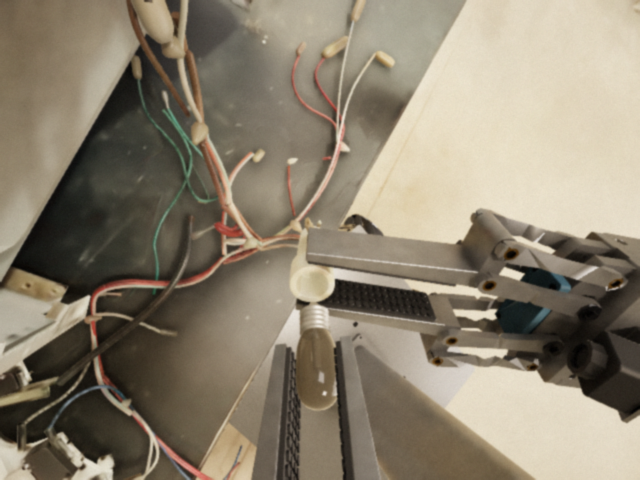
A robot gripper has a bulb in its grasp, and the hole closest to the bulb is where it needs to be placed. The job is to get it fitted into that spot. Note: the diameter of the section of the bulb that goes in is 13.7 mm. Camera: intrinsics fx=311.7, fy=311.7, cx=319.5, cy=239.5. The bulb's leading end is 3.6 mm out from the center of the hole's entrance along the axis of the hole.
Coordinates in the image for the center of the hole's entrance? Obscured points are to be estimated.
(311, 285)
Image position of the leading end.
(313, 303)
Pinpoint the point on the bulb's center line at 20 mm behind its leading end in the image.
(315, 343)
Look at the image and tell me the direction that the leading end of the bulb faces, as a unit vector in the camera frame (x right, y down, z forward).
[-0.07, -0.71, 0.70]
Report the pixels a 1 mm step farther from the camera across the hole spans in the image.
1.7
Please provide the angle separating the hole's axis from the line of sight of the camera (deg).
38
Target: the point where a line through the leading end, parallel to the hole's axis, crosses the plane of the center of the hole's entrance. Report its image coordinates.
(313, 298)
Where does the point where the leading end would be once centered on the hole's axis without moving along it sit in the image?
(311, 290)
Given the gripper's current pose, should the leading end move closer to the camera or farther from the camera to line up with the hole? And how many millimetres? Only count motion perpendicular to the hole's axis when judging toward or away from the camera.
8.1 mm closer
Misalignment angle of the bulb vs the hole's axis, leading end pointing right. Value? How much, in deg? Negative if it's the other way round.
-3
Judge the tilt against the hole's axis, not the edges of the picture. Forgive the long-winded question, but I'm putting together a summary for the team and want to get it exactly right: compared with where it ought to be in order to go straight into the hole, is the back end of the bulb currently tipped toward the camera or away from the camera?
Away
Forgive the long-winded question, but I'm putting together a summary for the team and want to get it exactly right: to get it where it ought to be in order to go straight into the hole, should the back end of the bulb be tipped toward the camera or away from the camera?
Toward
